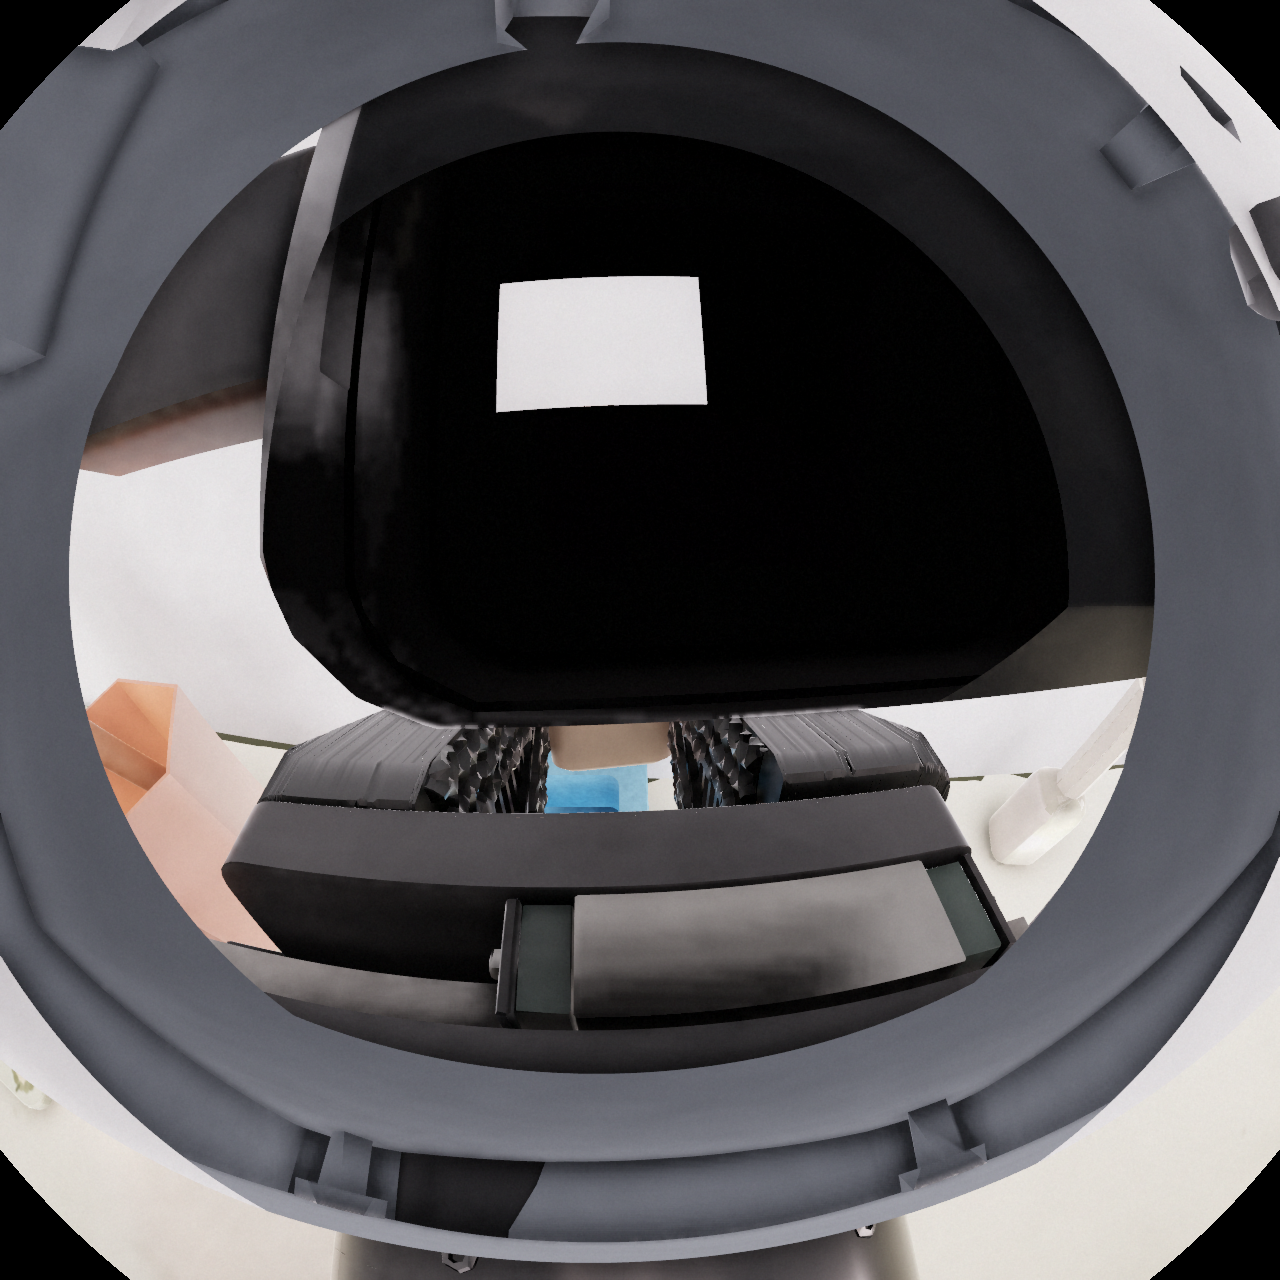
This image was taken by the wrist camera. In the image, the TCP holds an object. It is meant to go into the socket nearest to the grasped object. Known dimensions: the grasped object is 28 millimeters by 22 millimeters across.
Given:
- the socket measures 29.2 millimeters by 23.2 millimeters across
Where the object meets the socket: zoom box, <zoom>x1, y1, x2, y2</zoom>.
<zoom>480, 650, 790, 960</zoom>
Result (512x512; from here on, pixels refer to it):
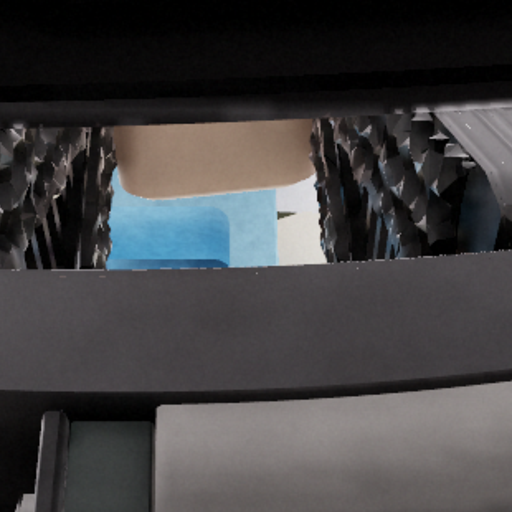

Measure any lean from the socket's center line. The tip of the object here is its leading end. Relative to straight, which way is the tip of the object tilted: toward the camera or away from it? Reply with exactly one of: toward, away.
toward

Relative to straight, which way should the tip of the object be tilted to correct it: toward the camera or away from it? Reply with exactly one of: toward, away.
away

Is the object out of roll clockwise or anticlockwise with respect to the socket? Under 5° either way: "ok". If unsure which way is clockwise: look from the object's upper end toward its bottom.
Anticlockwise
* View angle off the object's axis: 46°
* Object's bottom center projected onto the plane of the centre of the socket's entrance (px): [222, 247]
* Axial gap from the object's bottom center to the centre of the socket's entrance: 30.7 mm

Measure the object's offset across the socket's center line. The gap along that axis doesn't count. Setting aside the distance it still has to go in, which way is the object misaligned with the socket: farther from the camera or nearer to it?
Farther

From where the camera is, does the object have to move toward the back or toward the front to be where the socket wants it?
front
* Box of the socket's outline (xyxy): [55, 206, 230, 325]
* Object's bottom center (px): [215, 148]
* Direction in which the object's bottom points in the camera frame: [0.01, 0.83, 0.55]

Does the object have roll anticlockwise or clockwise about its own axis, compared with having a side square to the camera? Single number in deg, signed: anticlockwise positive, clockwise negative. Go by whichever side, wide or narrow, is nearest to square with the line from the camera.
3
